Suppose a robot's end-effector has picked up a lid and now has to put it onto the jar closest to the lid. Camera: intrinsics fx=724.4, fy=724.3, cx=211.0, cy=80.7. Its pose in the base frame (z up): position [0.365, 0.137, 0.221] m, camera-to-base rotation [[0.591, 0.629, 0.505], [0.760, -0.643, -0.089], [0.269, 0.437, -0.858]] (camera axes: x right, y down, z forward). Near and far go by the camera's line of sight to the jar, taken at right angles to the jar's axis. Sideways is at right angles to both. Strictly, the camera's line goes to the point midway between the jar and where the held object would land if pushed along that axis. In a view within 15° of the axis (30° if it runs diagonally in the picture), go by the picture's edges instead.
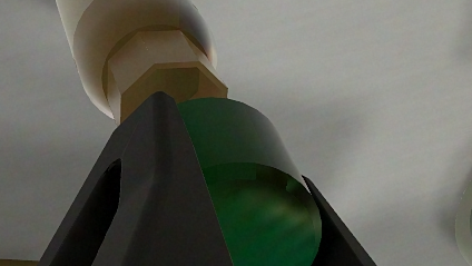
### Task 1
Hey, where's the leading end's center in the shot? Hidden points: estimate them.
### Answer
(206, 171)
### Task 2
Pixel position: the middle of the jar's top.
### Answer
(174, 112)
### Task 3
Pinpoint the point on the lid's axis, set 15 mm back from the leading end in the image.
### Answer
(222, 220)
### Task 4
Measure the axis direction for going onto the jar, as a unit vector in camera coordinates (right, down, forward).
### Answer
[-0.27, -0.44, 0.86]
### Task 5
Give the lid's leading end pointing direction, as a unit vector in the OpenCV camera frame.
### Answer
[-0.19, -0.45, 0.87]
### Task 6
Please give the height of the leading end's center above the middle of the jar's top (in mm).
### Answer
31.2
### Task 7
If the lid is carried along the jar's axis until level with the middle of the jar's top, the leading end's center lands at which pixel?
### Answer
(169, 96)
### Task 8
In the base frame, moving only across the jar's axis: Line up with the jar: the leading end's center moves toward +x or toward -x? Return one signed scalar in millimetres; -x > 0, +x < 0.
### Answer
-4.0
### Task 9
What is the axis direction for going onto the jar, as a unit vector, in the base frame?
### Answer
[0.00, 0.00, -1.00]
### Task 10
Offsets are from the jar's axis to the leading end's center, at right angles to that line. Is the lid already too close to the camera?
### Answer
Yes
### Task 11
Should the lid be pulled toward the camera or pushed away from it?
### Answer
pushed
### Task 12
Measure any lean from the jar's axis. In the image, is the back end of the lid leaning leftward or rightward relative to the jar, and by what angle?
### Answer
Leftward, 5°
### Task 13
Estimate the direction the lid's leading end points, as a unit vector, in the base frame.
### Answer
[0.05, 0.07, -1.00]
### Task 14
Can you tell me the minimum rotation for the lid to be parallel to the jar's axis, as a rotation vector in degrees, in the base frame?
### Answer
[-4, 3, 0]
